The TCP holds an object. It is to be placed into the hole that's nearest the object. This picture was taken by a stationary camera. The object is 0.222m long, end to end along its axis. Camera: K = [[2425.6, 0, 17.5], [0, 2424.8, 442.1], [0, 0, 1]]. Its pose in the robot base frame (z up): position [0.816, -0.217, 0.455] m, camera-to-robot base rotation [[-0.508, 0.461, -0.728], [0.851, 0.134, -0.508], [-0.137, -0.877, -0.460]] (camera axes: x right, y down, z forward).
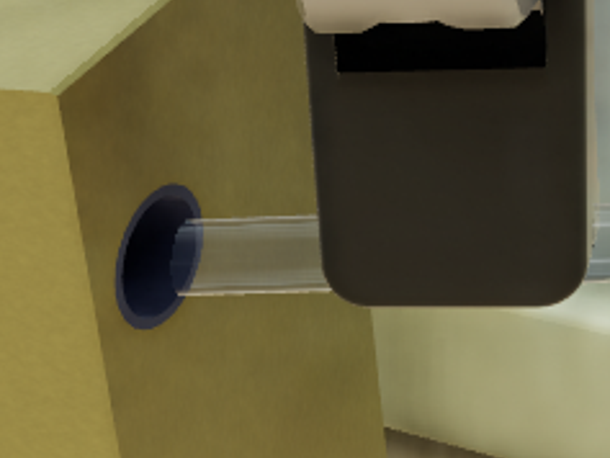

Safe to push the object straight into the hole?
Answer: Not yet. Swing the object's tail end 8 degrees toward the bottom of the picture and 11 degrees nearer to the camera, pivoting on its leading end. Then guide it straight in.
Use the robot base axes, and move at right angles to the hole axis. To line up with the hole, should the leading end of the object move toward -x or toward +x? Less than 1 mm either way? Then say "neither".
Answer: neither
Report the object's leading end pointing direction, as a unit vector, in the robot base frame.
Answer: [0.23, -0.97, -0.03]
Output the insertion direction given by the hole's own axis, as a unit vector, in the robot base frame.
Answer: [0.00, -1.00, 0.00]
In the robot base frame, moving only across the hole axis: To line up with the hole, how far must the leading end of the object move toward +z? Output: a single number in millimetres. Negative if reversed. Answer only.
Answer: -0.1
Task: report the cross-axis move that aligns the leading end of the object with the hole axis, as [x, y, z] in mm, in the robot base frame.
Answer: [0.1, 0.0, -0.1]
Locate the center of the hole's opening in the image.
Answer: [160, 256]
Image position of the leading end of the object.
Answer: [184, 257]
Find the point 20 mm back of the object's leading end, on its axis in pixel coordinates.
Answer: [406, 249]
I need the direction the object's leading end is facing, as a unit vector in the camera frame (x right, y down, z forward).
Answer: [-0.94, 0.01, 0.34]
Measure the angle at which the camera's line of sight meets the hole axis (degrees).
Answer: 62
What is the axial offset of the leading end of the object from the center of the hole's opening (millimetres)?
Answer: 2.4
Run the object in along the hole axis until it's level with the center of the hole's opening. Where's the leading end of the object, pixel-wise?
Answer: [160, 255]
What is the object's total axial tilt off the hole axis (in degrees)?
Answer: 14
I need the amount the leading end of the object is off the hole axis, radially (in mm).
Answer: 0.2
